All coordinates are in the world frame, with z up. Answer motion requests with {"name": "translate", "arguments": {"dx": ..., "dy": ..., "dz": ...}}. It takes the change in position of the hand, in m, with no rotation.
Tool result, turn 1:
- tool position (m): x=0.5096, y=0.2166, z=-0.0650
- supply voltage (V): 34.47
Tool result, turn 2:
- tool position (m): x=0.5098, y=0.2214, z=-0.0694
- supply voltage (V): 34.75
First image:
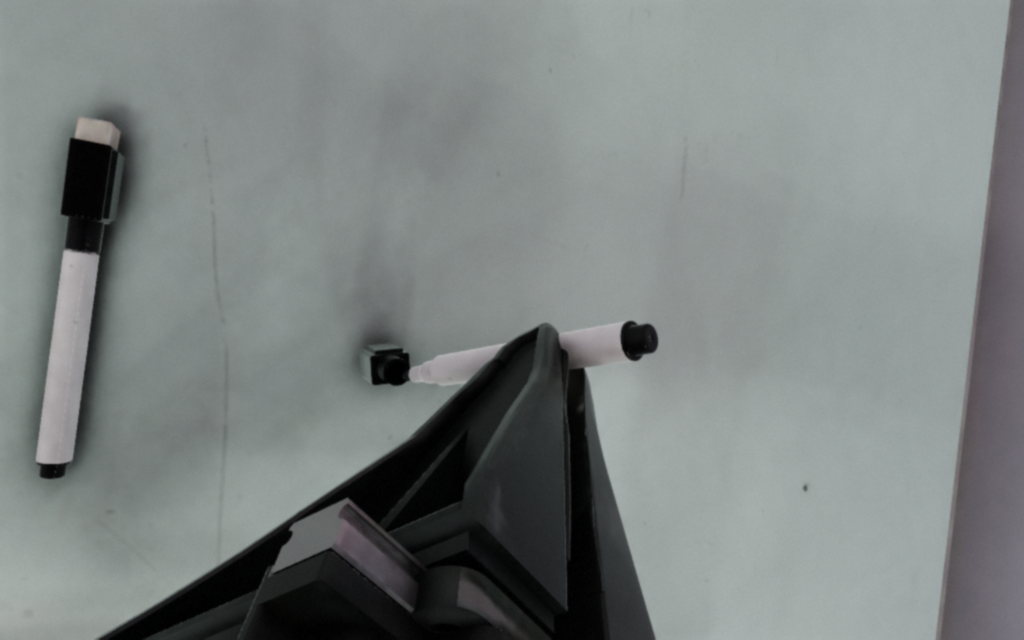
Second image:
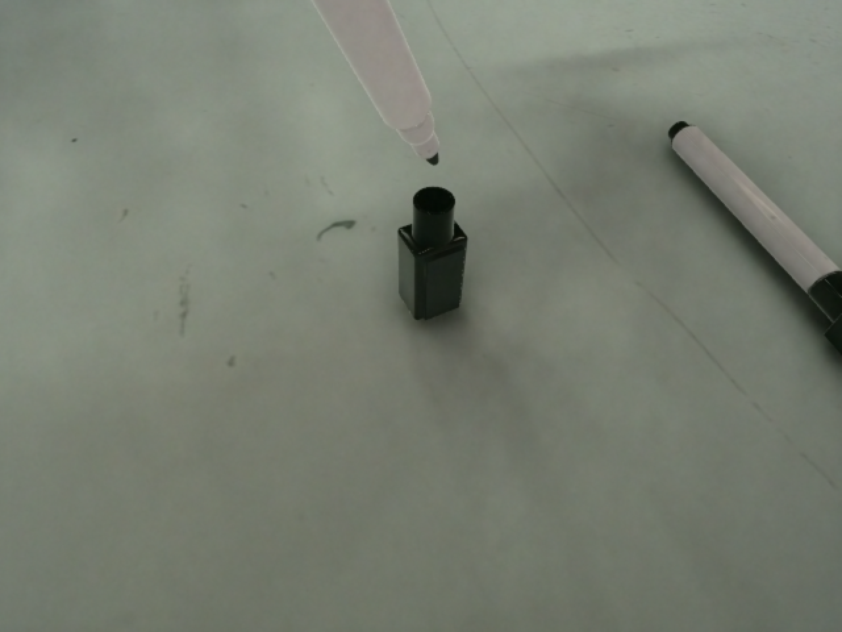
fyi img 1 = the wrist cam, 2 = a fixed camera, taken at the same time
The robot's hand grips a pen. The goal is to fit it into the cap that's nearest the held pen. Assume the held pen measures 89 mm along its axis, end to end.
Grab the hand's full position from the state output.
x=0.5098, y=0.2214, z=-0.0694
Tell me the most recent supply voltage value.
34.75 V
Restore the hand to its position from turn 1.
{"name": "translate", "arguments": {"dx": -0.0002, "dy": -0.0048, "dz": 0.0044}}
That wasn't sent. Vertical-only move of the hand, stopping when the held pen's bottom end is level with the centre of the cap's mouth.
{"name": "translate", "arguments": {"dx": 0.0000, "dy": 0.0000, "dz": -0.0099}}
